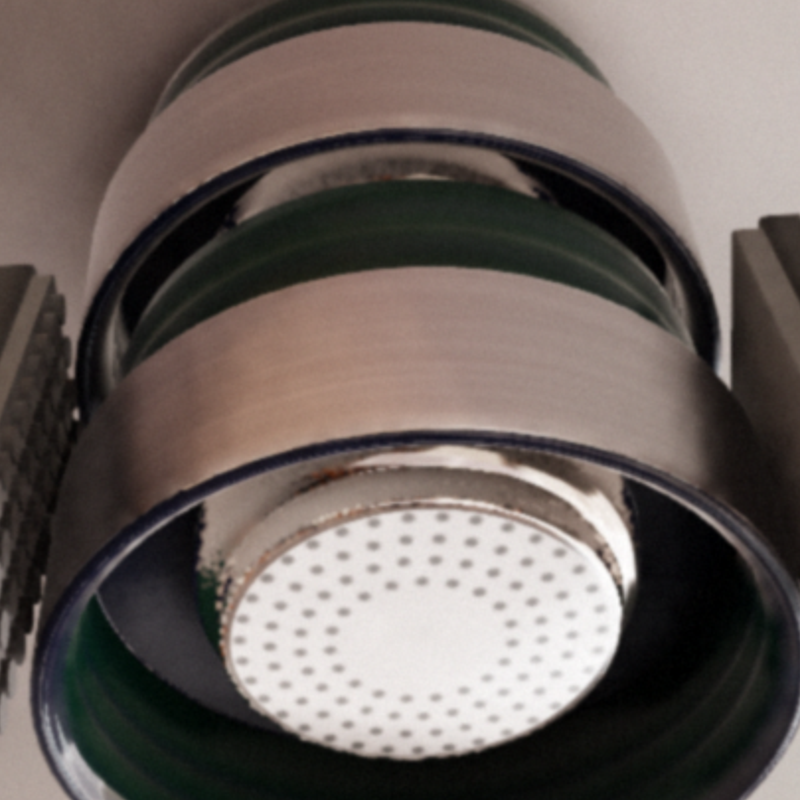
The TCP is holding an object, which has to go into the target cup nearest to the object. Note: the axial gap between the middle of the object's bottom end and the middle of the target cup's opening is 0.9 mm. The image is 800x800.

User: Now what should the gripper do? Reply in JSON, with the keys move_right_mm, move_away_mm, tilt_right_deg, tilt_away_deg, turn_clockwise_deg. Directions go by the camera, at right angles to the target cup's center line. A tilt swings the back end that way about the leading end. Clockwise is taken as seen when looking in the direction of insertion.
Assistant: {"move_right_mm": -0.6, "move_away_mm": -0.2, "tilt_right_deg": 1, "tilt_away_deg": -1, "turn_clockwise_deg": 0}
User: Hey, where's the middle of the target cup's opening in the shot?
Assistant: [401, 391]
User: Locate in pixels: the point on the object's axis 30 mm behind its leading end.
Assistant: [421, 639]
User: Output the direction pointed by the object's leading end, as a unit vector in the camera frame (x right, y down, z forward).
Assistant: [-0.05, -0.55, 0.83]
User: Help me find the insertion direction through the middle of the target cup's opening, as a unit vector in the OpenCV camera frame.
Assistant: [-0.06, -0.54, 0.84]
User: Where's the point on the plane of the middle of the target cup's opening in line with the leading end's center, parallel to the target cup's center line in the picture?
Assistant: [407, 392]
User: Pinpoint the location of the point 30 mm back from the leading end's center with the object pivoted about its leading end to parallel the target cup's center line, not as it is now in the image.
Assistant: [425, 636]
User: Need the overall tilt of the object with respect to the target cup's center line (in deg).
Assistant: 1°
